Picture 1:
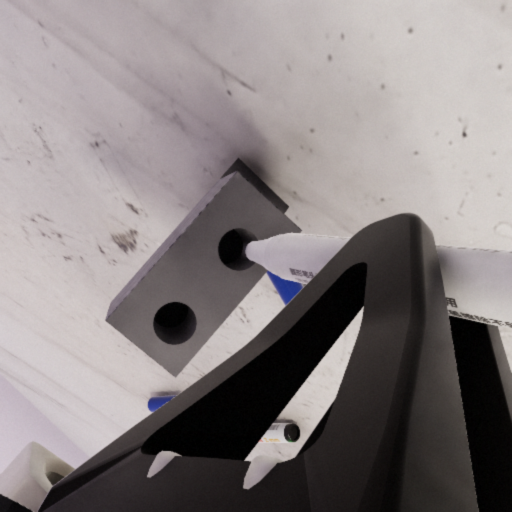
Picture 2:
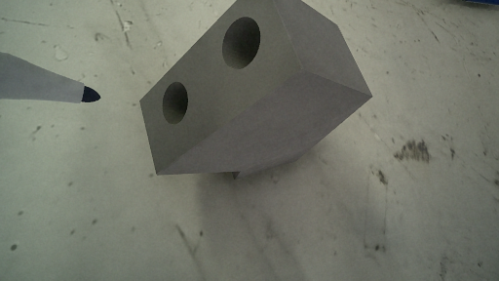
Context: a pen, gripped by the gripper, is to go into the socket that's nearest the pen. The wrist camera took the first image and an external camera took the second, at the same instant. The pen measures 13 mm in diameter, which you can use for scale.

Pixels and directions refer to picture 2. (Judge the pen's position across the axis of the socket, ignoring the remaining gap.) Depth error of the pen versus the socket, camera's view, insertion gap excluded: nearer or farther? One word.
nearer
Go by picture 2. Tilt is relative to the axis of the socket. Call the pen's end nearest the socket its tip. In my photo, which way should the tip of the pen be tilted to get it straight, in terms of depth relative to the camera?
Away from the camera
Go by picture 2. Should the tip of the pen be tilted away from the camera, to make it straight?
Yes
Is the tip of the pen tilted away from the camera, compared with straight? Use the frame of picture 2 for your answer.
No
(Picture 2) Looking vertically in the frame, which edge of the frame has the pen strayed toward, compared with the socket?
The bottom edge
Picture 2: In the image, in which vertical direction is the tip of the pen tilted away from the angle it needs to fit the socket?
Down
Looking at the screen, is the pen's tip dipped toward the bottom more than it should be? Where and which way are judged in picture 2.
Yes
